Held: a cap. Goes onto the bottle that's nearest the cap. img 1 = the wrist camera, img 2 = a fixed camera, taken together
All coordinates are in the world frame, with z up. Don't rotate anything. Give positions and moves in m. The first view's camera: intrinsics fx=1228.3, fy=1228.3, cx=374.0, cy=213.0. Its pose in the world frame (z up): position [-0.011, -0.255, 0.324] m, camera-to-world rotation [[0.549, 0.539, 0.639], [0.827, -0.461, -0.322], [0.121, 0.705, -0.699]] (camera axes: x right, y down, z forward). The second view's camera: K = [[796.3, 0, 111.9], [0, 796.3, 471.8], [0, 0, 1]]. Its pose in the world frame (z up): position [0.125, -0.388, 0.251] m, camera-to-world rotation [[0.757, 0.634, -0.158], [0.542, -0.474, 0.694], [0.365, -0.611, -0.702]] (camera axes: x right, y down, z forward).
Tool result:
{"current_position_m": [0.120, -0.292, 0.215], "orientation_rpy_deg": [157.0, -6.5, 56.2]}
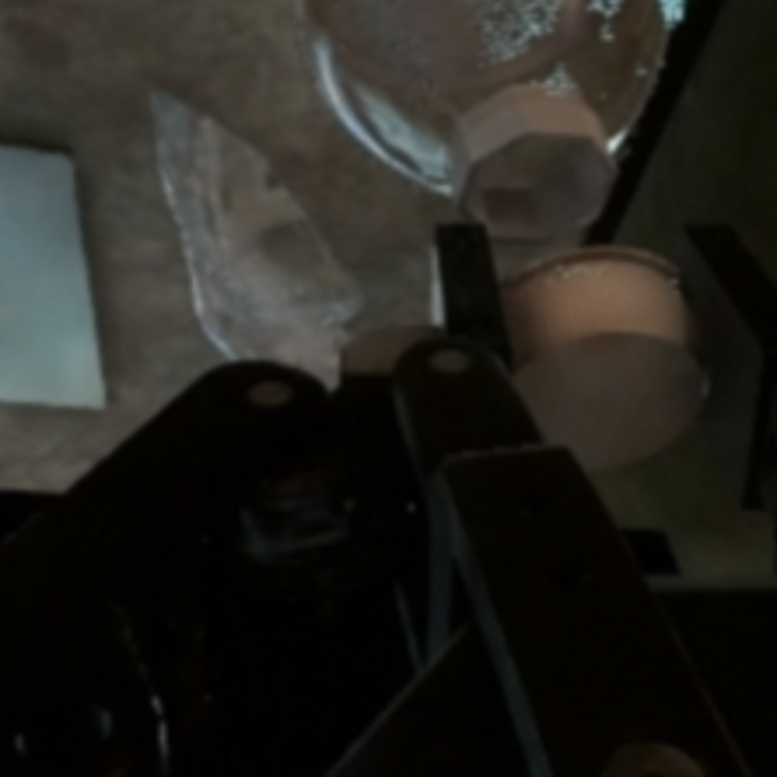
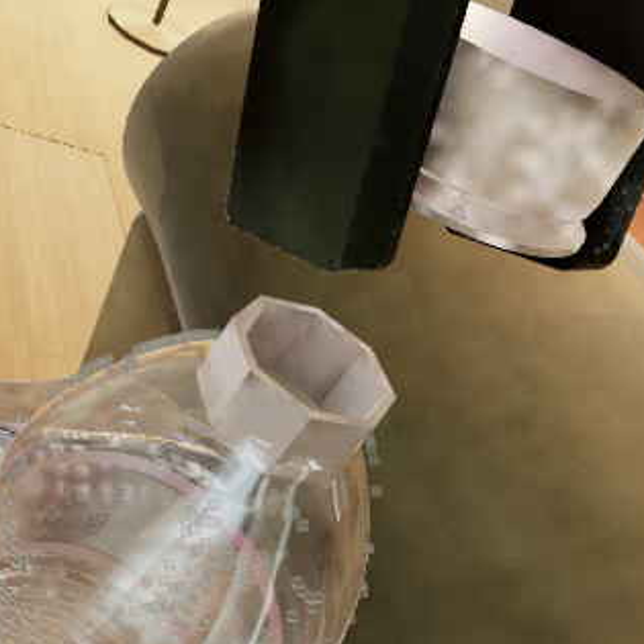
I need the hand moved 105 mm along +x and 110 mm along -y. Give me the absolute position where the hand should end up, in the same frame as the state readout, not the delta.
[0.225, -0.402, 0.215]
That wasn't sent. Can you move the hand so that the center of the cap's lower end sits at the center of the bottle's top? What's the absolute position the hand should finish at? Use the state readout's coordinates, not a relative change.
[0.120, -0.293, 0.188]
